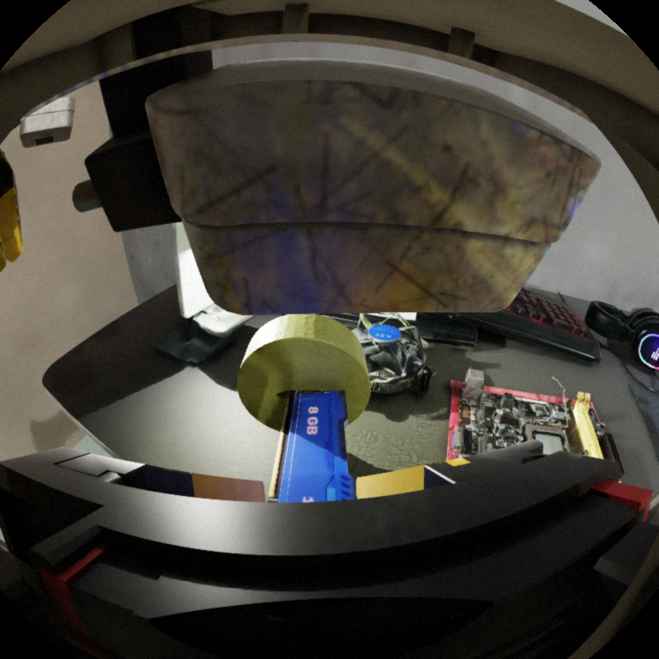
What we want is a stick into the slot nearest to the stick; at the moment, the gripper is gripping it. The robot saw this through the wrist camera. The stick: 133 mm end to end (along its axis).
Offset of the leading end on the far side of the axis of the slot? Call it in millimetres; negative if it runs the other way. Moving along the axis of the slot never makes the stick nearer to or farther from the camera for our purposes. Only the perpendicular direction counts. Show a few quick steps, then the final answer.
Leading end at [316, 393], slot at [303, 394]
Gap along the axis ≈ 6.0 mm
Pushed straight in, it lands at [316, 386]
Its miss has a component of 9.2 px towards the camera
Scale that way ≈ 1.18 px/mm
Offset = 9.2 / 1.18 = 7.8 mm
So: -7.8
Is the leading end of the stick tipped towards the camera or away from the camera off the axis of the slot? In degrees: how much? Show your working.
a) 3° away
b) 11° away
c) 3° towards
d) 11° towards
If it were straight, the stick would be seen about 43° from end-on
It's seen about 32° from end-on
Its rear end leans 43 - 32 = 11° towards the camera, so its leading end points away from the camera
So: b
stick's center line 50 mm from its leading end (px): [313, 450]
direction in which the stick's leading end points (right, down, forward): [-0.01, -0.33, 0.95]
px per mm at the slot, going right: 1.6
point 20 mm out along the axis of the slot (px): [301, 418]
